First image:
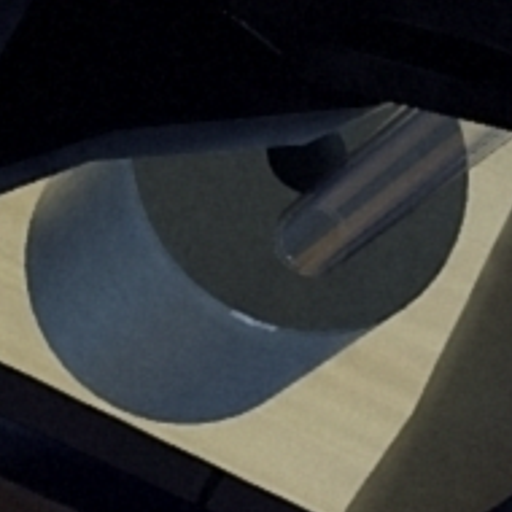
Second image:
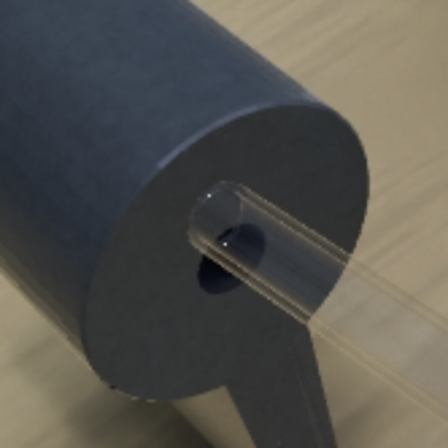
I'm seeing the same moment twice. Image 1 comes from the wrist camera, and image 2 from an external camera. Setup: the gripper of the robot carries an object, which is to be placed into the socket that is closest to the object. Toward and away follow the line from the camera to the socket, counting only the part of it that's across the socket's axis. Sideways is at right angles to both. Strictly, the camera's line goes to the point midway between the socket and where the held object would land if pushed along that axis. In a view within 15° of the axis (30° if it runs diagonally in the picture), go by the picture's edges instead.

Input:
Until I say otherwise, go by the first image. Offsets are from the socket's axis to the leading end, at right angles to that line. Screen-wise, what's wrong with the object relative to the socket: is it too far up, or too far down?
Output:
It's too far down on the screen.
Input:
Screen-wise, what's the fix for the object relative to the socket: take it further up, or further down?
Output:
Take it further up on the screen.
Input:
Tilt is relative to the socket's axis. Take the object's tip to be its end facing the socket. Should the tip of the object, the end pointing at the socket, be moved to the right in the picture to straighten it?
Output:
No
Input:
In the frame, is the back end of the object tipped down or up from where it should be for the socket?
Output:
down
